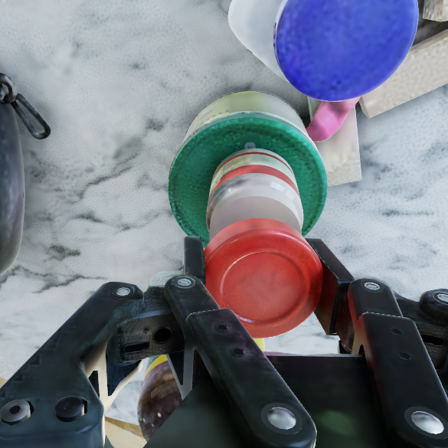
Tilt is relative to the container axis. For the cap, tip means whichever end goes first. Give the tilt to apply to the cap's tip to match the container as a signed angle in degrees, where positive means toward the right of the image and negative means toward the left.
+9°

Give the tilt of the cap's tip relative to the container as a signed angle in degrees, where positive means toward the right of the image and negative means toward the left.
-9°

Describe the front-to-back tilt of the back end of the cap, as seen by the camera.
Leaning toward the camera

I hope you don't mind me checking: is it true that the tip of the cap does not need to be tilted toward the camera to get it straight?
No

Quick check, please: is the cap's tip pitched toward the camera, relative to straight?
No
